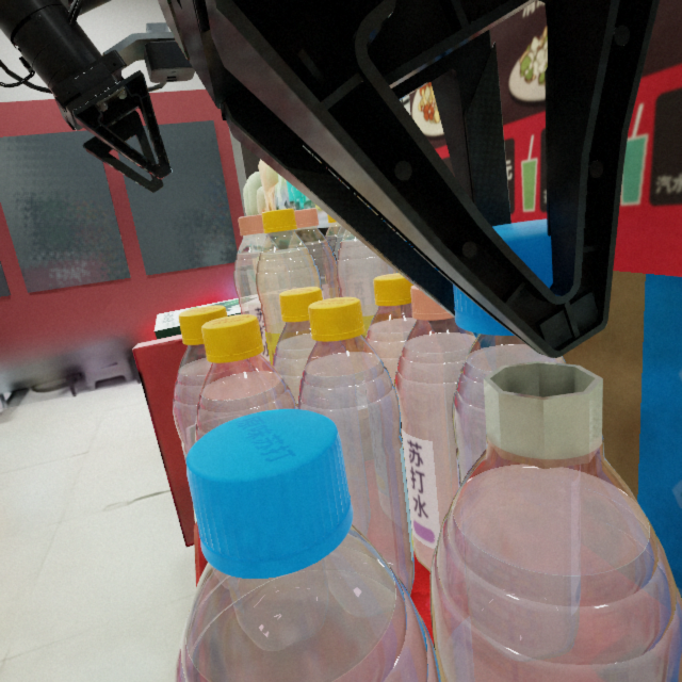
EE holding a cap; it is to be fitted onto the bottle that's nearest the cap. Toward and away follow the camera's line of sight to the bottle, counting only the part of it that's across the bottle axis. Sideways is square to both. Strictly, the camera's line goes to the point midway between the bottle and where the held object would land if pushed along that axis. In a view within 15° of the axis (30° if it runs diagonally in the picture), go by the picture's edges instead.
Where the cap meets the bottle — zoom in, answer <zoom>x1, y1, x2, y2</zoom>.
<zoom>402, 160, 682, 440</zoom>
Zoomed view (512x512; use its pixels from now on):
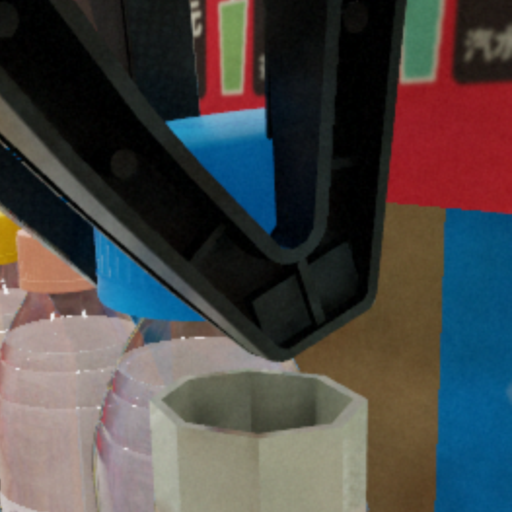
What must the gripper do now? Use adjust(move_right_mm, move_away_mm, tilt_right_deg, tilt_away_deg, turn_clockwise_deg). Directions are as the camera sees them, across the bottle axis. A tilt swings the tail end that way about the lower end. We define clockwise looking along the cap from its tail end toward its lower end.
adjust(2.9, -0.4, 2, 2, 0)
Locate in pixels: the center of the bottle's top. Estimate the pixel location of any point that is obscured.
(253, 399)
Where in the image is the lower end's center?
(225, 282)
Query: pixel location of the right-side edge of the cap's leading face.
(367, 272)
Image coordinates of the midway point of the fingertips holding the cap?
(223, 283)
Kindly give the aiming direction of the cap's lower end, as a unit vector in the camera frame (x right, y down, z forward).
[0.17, 0.95, 0.28]
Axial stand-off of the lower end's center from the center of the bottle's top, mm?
15.5 mm
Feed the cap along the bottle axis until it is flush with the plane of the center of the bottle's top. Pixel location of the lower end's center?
(228, 398)
